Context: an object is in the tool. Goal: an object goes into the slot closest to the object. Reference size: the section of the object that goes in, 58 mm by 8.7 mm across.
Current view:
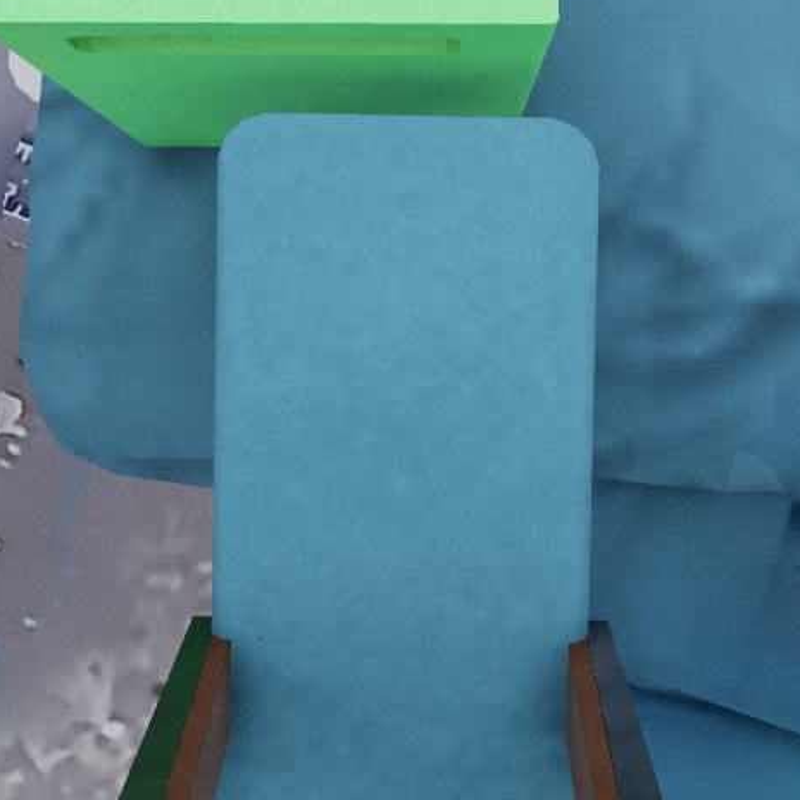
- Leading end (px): (410, 115)
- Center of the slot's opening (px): (266, 45)
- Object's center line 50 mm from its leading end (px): (404, 436)
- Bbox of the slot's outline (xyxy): [64, 35, 461, 54]
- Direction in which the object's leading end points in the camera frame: [0.02, -1.00, -0.04]
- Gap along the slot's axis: 10 mm
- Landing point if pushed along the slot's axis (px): (410, 50)
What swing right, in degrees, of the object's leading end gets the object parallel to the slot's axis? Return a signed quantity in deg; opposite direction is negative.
0.1
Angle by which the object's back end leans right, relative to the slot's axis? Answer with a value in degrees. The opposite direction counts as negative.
0.1
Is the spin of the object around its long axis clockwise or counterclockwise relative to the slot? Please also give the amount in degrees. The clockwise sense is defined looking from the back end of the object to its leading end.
0.0°
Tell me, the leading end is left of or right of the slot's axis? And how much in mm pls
Right, 22 mm
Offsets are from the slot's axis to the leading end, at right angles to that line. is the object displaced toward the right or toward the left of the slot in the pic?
toward the right
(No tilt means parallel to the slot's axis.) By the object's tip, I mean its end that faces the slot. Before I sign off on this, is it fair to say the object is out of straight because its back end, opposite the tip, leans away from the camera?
Yes
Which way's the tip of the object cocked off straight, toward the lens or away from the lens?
Toward
